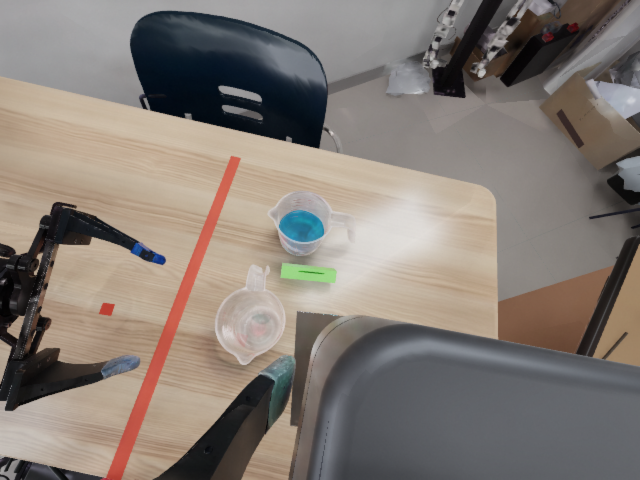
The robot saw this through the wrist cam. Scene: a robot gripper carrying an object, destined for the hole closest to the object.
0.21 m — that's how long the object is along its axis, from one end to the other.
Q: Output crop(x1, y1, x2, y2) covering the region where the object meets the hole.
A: crop(280, 250, 380, 350)
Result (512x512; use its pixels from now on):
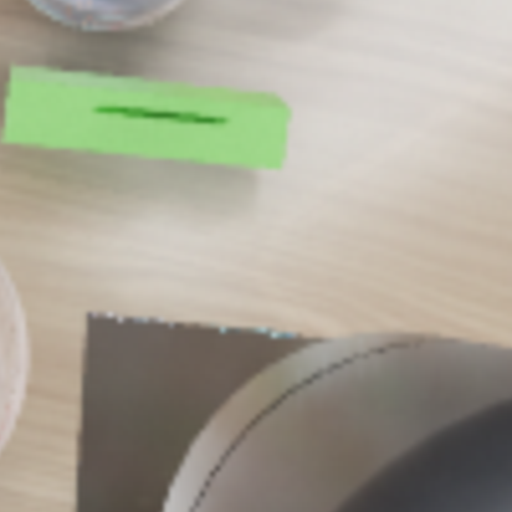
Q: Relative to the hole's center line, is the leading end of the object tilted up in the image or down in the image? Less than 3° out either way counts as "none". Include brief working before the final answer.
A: Leading end at (208, 325)
30 mm back along its center line: (225, 383)
If it were straight, that would be at (229, 385)
The difference has a component of 1.8 px up in the image
At about 6.2 px/mm, that's 1.8 / 6.2 = 0.3 mm
Its back end leans asin(0.3 / 30) = 1° that way, so its leading end points down in the image
Answer: none
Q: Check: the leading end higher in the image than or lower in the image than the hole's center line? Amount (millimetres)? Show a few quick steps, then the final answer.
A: Leading end at (208, 325), hole at (164, 115)
Gap along the axis ≈ 210.6 mm
Pushed straight in, it lands at (136, 119)
Its miss has a component of 3.1 px down in the image
Scale that way ≈ 3.12 px/mm
Offset = 3.1 / 3.12 = 1.0 mm
Answer: 1.0 mm lower
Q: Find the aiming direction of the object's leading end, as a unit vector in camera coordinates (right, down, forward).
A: [-0.09, -0.05, 0.99]
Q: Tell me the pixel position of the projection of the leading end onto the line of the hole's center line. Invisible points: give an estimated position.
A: (259, 318)
